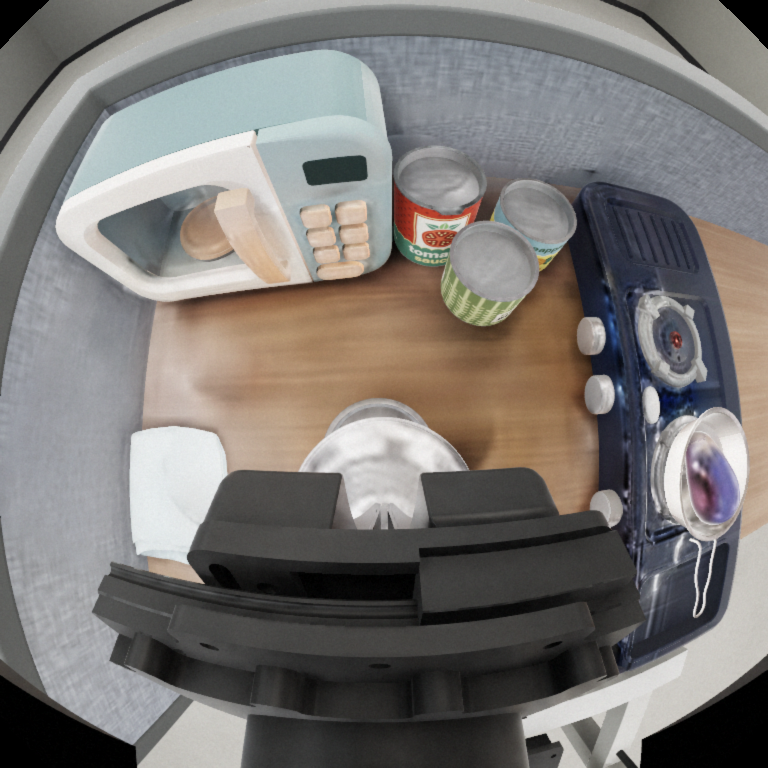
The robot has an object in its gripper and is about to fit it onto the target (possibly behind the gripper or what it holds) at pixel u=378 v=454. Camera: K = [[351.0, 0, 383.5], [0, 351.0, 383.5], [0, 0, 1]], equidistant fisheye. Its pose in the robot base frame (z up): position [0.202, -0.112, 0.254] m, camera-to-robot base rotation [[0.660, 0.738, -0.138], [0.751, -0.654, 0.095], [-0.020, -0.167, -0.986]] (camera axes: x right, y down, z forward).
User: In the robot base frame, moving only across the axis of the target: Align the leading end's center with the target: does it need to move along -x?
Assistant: yes
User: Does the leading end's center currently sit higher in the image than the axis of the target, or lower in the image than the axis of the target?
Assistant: lower
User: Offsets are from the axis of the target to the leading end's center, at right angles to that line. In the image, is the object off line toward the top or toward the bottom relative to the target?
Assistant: Toward the bottom
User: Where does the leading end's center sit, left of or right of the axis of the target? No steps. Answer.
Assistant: right
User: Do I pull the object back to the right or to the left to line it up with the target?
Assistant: left
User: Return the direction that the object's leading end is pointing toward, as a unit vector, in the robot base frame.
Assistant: [-0.09, 0.05, -0.99]
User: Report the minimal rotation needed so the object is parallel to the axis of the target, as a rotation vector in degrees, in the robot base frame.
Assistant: [-3, -5, 0]
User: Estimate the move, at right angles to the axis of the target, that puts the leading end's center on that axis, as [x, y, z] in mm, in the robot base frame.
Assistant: [-24.1, 15.4, 0.0]
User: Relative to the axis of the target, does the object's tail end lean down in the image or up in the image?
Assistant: down
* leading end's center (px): (385, 510)
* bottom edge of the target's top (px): (378, 511)
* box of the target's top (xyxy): [321, 397, 435, 511]
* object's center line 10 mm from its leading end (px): (385, 516)
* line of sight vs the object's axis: 17 degrees
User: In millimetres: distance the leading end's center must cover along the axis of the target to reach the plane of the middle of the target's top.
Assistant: Can't tell exactly when looking along the axis: probably 13 to 34 mm. A side view would settle it.
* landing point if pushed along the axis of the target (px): (385, 503)
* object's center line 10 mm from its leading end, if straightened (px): (385, 514)
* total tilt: 6 degrees
